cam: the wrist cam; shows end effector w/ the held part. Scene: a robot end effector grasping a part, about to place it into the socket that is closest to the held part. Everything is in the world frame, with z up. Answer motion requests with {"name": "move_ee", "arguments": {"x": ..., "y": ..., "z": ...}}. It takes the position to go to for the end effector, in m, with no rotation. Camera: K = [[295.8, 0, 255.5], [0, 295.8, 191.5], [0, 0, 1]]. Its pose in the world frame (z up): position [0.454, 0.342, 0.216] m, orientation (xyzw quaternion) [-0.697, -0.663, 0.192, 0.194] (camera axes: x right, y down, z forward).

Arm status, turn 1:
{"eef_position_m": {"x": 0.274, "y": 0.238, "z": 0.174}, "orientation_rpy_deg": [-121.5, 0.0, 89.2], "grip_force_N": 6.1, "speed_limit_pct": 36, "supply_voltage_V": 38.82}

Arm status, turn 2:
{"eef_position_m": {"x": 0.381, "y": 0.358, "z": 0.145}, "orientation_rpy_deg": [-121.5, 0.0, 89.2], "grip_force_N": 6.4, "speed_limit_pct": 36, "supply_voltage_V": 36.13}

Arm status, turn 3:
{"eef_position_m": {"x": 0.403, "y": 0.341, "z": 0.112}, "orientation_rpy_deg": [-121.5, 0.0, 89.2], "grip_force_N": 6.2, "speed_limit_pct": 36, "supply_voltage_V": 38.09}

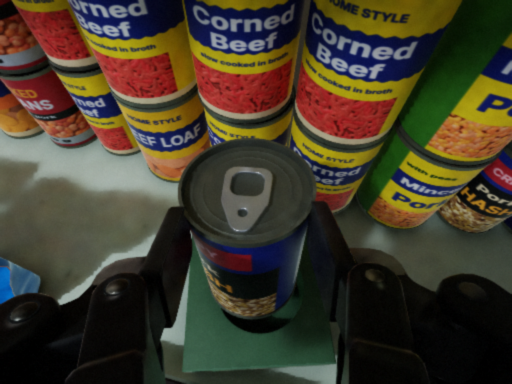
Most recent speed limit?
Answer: 36%
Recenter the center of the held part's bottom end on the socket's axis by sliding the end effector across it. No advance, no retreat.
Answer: {"name": "move_ee", "arguments": {"x": 0.407, "y": 0.345, "z": 0.112}}
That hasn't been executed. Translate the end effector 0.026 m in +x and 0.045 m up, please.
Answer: {"name": "move_ee", "arguments": {"x": 0.429, "y": 0.341, "z": 0.157}}
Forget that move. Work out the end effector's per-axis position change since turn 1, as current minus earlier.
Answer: {"x": 0.129, "y": 0.103, "z": -0.062}
